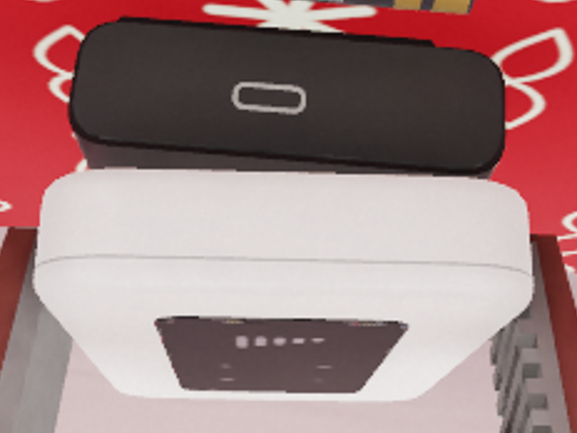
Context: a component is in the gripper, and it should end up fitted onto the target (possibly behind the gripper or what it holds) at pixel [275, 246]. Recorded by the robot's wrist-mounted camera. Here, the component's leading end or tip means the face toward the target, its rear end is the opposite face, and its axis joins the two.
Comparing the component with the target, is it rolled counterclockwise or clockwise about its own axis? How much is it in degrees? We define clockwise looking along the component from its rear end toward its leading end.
0.8° clockwise

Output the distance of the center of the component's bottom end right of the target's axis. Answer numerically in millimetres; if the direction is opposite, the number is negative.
0.6

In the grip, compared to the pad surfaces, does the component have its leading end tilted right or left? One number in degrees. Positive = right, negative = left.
-0.4

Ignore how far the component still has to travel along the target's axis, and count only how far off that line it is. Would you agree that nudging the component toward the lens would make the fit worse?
Yes

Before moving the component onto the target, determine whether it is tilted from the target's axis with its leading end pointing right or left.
Left

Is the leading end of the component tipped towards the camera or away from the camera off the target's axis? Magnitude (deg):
1.3° towards
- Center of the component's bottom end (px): [277, 269]
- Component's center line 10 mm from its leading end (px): [276, 334]
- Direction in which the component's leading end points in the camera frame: [0.01, -0.92, 0.39]
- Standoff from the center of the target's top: 4.6 mm
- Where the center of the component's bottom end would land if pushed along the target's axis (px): [280, 240]
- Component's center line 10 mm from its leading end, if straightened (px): [271, 334]
